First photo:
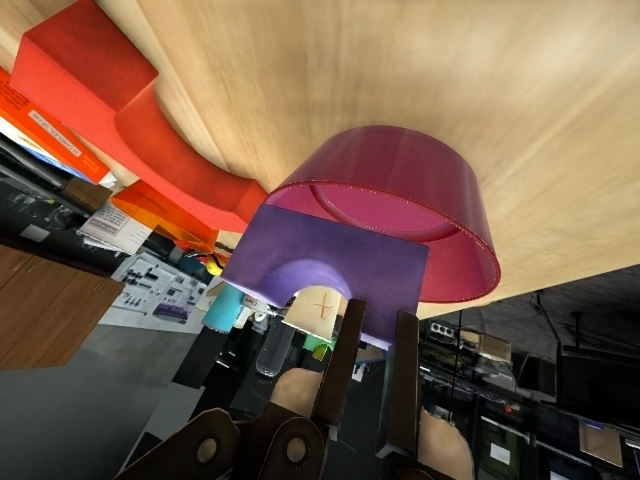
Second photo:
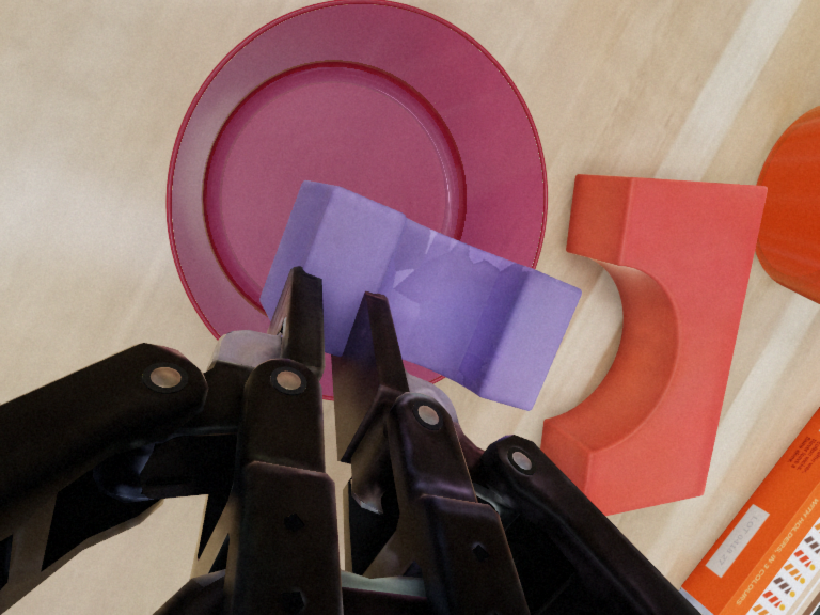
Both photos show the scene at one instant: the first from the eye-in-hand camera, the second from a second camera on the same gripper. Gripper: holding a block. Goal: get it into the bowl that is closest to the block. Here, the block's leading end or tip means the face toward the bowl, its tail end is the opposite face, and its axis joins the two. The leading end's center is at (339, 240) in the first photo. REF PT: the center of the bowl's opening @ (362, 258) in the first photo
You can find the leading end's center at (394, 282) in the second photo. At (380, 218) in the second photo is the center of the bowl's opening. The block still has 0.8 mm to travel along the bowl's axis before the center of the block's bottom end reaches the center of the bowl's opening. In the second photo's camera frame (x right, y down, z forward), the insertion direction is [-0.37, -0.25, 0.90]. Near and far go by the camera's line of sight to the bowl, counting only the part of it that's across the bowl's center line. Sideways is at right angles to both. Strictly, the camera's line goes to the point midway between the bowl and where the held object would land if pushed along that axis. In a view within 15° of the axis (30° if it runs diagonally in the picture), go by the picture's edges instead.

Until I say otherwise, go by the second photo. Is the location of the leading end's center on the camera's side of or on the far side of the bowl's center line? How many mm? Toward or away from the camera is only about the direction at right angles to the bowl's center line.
Far side, 12.7 mm

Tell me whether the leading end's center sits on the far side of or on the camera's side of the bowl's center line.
Far side
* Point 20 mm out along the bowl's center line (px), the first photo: (350, 293)
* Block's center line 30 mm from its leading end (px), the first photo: (317, 298)
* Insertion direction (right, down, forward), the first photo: [0.37, -0.85, 0.38]
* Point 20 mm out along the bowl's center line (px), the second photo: (404, 225)
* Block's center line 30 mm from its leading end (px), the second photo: (432, 305)
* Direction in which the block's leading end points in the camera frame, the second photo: [-0.35, -0.24, 0.90]
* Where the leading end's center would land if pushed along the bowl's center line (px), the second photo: (394, 281)
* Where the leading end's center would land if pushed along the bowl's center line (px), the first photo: (340, 238)

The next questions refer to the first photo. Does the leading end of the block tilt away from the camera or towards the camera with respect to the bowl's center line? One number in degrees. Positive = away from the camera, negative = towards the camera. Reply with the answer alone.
0

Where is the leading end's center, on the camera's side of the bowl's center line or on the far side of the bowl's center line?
Camera's side

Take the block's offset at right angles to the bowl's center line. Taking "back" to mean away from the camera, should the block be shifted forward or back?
back
